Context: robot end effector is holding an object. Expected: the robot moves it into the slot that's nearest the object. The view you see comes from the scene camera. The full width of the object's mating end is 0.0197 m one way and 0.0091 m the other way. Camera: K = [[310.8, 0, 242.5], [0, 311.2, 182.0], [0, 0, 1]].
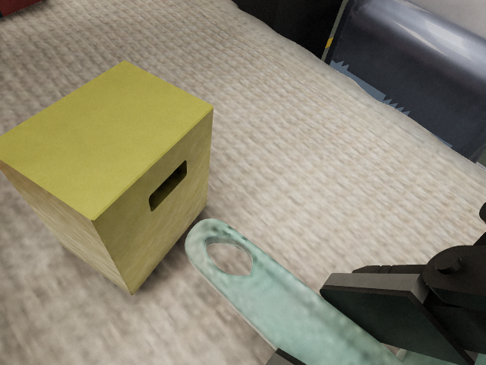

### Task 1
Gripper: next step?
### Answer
Swing the object's back end 8 degrees toward the top of the picture and 7 degrees further from the camera, pivoting on its leading end. Turn it 7 degrees clockwise, as seen from its back end. Shift the object 8.9 mm toward the top of the picture and 10.6 mm nearer to the camera. Then push it straight in.
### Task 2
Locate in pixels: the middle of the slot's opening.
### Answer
(169, 185)
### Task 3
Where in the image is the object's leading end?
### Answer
(194, 230)
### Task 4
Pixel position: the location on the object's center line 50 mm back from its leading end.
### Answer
(304, 326)
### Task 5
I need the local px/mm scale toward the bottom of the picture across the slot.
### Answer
2.8
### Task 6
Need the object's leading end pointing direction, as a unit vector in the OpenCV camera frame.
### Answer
[-0.75, -0.56, 0.34]
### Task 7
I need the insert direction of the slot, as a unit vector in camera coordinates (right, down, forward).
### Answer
[-0.85, -0.48, 0.21]
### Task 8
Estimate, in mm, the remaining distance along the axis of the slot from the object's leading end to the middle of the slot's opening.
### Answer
13.7 mm
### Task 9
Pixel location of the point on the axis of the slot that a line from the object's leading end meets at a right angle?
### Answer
(201, 204)
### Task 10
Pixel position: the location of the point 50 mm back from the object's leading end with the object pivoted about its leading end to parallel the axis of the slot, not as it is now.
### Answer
(314, 305)
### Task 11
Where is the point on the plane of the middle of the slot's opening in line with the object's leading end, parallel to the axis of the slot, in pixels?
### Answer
(165, 211)
